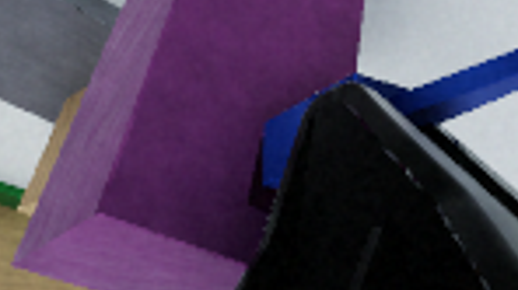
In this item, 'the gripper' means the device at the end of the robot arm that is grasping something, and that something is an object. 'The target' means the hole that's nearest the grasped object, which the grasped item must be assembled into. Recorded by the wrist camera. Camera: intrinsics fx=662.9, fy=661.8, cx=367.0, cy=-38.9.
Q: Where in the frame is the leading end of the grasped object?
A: [293, 158]

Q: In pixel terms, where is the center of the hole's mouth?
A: [289, 182]

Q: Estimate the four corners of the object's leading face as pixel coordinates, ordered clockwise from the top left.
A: [263, 121], [322, 134], [323, 195], [261, 186]

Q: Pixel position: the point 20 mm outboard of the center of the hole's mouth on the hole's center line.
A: [355, 150]

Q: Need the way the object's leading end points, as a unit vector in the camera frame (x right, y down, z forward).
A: [-0.65, 0.46, 0.61]

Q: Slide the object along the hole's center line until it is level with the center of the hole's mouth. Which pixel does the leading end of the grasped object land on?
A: [282, 164]

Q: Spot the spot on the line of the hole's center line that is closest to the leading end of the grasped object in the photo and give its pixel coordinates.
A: [301, 176]

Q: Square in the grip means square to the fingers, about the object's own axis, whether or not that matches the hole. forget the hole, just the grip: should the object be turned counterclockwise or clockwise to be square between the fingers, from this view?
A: clockwise

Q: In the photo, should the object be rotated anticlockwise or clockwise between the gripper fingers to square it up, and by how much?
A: It should be rotated 11° clockwise between the fingers.

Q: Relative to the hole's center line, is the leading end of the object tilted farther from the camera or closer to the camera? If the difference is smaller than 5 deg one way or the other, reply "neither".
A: neither

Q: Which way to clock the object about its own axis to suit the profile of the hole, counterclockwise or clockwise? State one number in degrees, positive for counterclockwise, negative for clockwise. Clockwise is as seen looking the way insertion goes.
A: -12

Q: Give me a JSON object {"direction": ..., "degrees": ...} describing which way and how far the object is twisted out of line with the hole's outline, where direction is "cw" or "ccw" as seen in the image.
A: {"direction": "ccw", "degrees": 12}

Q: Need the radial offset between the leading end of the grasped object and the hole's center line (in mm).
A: 3.6 mm
